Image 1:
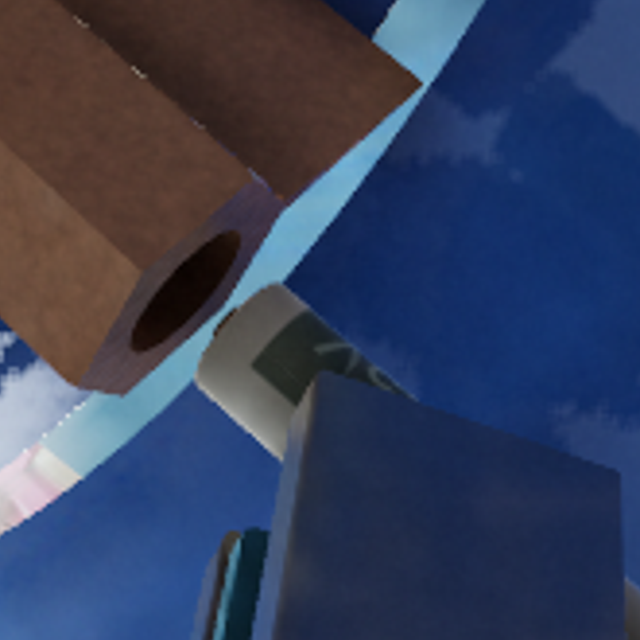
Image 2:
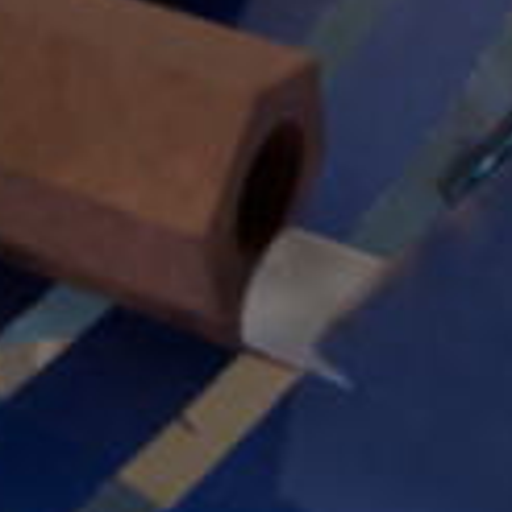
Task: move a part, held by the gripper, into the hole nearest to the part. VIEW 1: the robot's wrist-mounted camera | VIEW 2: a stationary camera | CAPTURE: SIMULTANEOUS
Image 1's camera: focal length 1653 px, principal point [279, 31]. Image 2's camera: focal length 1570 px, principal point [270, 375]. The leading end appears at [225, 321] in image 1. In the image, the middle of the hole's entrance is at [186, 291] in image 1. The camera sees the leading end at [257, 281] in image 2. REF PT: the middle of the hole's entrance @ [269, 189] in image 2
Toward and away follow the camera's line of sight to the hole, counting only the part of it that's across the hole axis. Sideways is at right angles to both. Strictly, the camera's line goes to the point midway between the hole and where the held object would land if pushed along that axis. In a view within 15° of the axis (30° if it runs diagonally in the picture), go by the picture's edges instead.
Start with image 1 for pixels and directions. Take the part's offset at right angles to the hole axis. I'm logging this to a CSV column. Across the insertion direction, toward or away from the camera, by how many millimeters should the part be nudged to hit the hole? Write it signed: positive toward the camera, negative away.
7
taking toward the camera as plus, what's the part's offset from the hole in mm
-7 mm
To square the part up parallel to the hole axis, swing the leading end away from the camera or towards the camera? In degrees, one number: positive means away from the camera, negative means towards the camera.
+1
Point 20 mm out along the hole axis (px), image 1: [385, 475]
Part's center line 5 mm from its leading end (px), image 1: [272, 363]
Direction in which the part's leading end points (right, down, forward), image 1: [-0.75, -0.59, 0.31]
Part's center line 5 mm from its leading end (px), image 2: [312, 303]
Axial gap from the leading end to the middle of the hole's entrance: 2 mm
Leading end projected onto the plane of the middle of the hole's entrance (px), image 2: [236, 274]
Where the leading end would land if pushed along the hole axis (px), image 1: [208, 306]
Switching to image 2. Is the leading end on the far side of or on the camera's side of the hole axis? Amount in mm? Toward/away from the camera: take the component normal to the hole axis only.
1 mm to the camera's side
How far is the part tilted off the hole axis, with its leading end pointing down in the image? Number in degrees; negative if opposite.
-1
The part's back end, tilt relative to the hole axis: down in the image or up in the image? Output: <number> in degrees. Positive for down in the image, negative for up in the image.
+1
